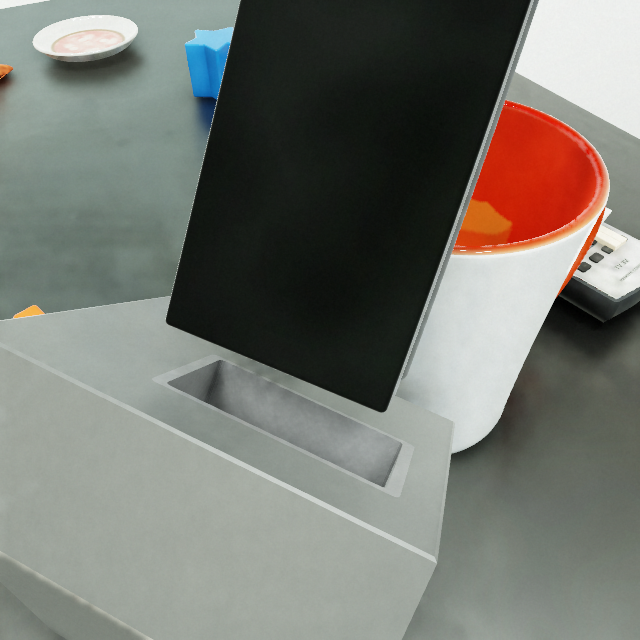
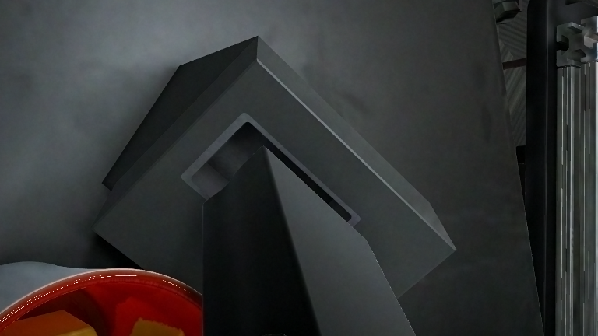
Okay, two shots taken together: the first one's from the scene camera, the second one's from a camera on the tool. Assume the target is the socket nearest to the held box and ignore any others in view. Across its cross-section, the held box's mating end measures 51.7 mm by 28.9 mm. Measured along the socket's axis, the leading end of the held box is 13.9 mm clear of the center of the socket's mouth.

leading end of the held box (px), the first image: (291, 353)
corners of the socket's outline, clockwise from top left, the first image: (164, 382), (221, 359), (403, 443), (386, 489)
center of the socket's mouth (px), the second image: (272, 198)
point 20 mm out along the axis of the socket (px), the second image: (273, 224)
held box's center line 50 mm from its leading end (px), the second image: (309, 305)
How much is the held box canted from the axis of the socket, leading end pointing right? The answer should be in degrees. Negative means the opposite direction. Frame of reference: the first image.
3.7
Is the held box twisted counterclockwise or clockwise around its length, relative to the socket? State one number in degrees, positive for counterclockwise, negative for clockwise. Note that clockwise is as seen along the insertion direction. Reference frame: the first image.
-1.1
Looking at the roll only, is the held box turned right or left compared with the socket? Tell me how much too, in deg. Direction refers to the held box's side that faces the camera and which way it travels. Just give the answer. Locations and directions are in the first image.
left, 1.1°
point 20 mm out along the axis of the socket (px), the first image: (322, 337)
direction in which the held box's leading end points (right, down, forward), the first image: [-0.29, 0.92, 0.26]
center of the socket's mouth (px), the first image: (292, 415)
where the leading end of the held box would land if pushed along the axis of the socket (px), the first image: (270, 407)
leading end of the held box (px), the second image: (286, 222)
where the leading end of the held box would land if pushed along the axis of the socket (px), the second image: (285, 204)
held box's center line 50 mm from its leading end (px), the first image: (356, 135)
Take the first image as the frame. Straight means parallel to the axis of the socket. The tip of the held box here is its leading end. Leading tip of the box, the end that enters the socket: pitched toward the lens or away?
Away
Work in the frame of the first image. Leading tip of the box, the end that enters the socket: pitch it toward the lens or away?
Toward the lens
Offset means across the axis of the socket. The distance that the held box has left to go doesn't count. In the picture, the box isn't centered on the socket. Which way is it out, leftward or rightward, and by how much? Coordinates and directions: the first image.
Leftward, 5 mm
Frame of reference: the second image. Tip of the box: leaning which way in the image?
Left
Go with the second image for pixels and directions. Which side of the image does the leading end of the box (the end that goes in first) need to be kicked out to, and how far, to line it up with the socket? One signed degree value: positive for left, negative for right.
-5.1°
